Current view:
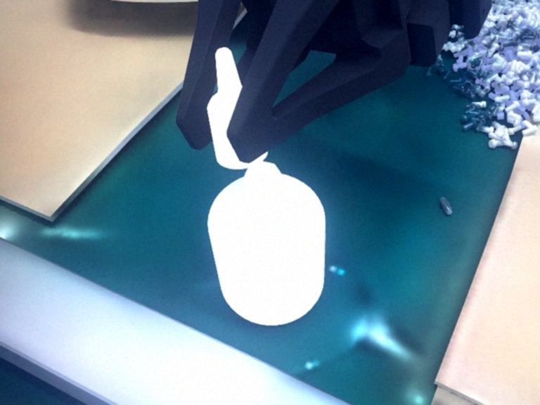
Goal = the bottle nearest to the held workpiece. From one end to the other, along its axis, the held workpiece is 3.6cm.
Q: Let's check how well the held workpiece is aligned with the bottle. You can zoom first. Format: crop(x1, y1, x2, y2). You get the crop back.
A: crop(140, 0, 380, 240)
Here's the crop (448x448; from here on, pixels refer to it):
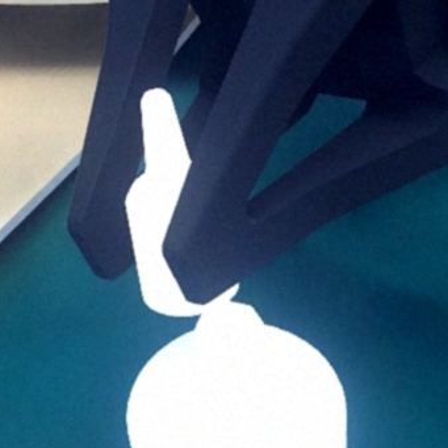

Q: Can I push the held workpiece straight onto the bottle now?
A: Not yet. Swing the held workpiece's upper end 3° right and 14° towards the camera, pivoting on its leading end. Move the held workpiece 6.3 mm right and 5.8 mm away from the camera. Then guide it straight on.
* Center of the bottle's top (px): (229, 326)
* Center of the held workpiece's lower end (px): (190, 287)
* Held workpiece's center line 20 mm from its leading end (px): (173, 187)
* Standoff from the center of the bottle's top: 18.3 mm
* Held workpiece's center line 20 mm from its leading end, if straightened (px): (181, 204)
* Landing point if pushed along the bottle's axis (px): (198, 353)
